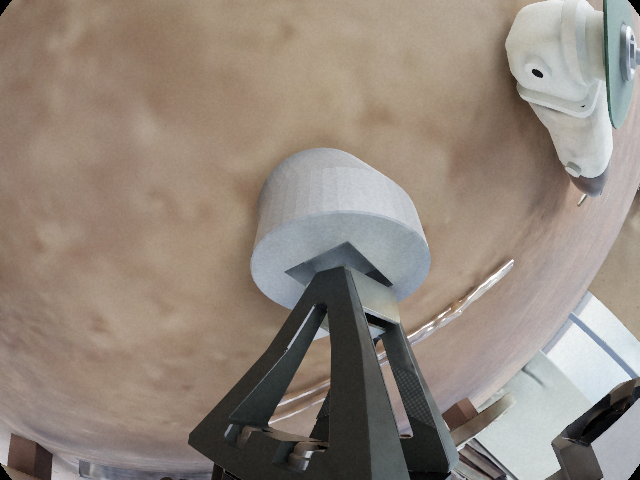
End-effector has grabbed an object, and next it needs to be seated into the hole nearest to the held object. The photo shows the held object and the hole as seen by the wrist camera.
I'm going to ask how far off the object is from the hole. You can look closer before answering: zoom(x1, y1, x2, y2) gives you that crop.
zoom(240, 180, 440, 380)
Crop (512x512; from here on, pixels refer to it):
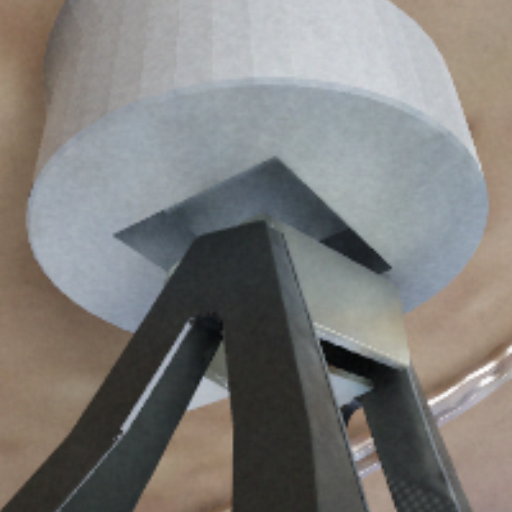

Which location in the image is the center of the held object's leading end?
(282, 273)

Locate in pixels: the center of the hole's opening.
(259, 253)

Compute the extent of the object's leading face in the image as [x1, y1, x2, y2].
[165, 205, 393, 324]

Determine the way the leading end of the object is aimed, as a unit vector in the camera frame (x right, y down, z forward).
[0.02, -0.76, 0.65]

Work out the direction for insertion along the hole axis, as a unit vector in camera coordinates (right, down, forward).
[0.01, -0.75, 0.67]

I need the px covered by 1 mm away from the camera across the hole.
3.3

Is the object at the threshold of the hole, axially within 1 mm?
Yes

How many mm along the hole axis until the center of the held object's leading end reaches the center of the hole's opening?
1 mm

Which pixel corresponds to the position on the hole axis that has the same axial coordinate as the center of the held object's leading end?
(259, 257)

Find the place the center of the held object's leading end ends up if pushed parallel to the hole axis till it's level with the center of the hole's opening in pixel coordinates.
(282, 270)

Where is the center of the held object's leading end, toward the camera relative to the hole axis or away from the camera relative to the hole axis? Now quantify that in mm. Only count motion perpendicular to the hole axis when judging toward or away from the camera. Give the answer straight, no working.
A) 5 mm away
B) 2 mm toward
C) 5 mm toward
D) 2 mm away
A

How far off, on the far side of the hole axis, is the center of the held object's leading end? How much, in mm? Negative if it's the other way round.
5

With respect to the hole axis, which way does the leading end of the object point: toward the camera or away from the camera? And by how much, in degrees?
Toward, 1 deg

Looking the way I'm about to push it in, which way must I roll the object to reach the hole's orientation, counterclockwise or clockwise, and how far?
Clockwise, 11°.

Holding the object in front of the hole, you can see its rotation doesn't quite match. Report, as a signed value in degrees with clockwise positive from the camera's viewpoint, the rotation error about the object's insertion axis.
-11 degrees
